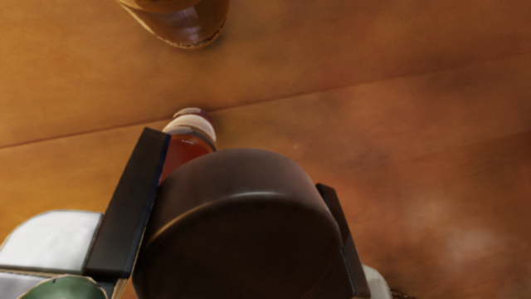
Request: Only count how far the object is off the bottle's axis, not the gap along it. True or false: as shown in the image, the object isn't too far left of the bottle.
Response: True
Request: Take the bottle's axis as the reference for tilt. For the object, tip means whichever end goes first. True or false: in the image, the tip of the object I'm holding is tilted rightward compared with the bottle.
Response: False
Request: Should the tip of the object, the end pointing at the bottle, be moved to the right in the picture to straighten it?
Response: Yes
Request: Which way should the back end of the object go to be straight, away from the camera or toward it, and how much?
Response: Toward the camera, 12 degrees.
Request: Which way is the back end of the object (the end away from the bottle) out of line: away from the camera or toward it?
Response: Away from the camera
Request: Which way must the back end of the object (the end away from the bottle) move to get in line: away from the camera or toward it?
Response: Toward it
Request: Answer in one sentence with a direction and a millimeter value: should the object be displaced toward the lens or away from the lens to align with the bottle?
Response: It should be displaced 18.3 mm away from the lens.
